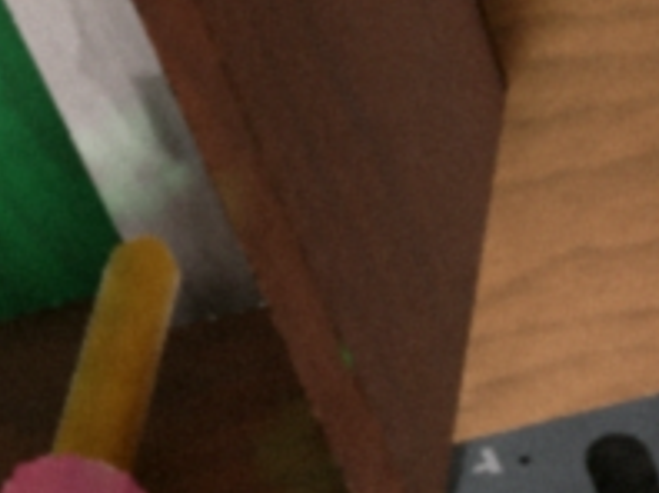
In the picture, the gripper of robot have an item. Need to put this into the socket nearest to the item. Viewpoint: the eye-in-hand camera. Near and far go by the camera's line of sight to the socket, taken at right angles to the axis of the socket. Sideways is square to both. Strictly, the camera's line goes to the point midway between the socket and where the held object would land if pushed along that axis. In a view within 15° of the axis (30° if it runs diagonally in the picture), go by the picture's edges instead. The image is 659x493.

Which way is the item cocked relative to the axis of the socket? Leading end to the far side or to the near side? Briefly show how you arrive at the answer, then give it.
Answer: If it were straight, the item would be seen about 34° from end-on
It's seen about 42° from end-on
Its rear end leans 42 - 34 = 8° to the far side, so its leading end points to the near side
Answer: Near side

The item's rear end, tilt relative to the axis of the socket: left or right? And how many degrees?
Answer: Right, 5°

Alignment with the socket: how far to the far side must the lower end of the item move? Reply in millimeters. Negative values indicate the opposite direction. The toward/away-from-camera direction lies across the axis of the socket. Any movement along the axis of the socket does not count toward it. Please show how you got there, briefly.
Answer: Leading end at (149, 247), socket at (198, 108)
Gap along the axis ≈ 7.8 mm
Pushed straight in, it lands at (168, 200)
Its miss has a component of 96.9 px to the far side
Scale that way ≈ 10.12 px/mm
Offset = 96.9 / 10.12 = 9.6 mm
Answer: -9.6
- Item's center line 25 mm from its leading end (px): (91, 463)
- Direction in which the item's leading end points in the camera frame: [0.15, -0.77, 0.62]
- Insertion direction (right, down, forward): [0.19, -0.66, 0.73]
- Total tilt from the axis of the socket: 9°
